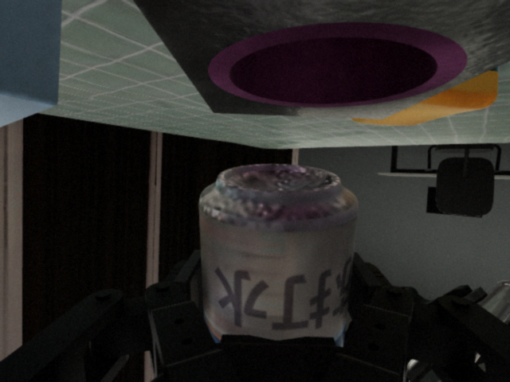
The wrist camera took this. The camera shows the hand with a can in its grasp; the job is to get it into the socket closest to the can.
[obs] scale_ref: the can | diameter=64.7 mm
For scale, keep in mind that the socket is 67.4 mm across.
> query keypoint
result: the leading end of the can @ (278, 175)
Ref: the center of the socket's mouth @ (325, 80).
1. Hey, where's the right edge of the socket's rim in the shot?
(428, 80)
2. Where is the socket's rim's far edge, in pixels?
(319, 103)
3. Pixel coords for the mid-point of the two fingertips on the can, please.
(274, 270)
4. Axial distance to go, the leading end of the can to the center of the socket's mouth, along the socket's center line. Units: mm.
33.6 mm
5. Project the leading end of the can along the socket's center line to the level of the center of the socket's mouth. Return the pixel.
(281, 91)
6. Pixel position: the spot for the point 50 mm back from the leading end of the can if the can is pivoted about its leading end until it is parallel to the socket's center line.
(273, 295)
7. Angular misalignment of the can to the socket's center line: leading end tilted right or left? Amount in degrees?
0 degrees
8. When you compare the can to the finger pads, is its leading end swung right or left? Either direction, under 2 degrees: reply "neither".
neither
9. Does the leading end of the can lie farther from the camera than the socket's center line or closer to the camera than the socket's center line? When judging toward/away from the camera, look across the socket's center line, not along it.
Farther
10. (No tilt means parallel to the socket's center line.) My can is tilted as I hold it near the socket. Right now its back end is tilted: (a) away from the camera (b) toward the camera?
a
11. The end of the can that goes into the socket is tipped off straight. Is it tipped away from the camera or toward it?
toward
